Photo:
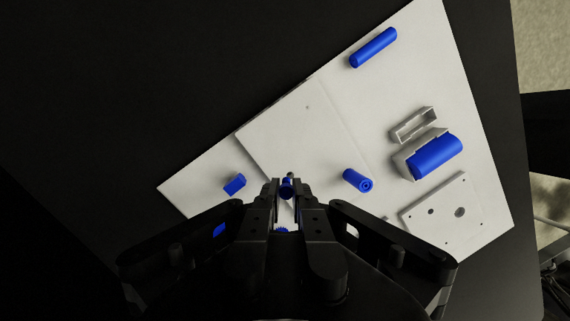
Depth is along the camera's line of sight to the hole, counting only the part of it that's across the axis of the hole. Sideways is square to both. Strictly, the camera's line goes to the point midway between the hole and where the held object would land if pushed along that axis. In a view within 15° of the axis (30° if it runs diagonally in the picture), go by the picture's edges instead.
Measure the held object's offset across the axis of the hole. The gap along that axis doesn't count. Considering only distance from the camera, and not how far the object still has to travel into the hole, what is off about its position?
It is too close to the camera

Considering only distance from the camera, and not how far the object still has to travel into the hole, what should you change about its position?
Move it farther from the camera

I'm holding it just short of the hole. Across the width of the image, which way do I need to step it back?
To the right.

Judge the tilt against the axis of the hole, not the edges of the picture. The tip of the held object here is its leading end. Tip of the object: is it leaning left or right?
Right.

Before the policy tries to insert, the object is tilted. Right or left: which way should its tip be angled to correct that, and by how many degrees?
Left, 8.0 degrees
